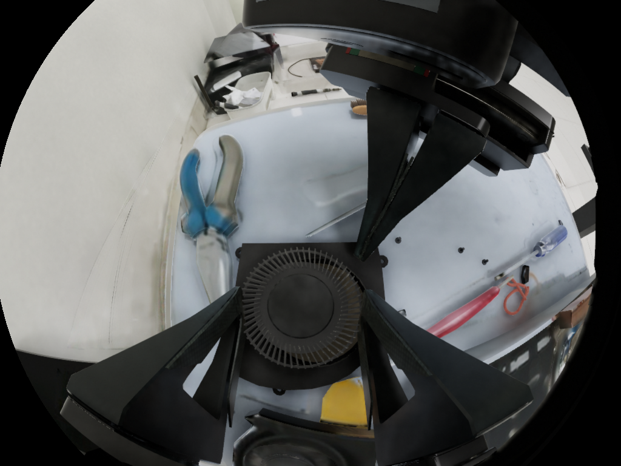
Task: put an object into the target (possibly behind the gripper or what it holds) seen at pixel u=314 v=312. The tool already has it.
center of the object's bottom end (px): (300, 306)
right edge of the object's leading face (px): (361, 306)
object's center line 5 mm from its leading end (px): (300, 305)
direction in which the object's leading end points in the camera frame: [-0.02, 0.47, 0.88]

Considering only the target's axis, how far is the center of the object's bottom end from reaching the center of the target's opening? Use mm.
Can't tell exactly from nearly end-on: probably 4 to 17 mm. A side view would help.
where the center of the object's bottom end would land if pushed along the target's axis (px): (305, 307)
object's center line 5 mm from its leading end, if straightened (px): (299, 306)

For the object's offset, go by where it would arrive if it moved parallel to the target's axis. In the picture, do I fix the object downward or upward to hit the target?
Fix it downward in the picture.

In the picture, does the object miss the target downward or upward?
It misses upward in the picture.
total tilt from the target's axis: 10°
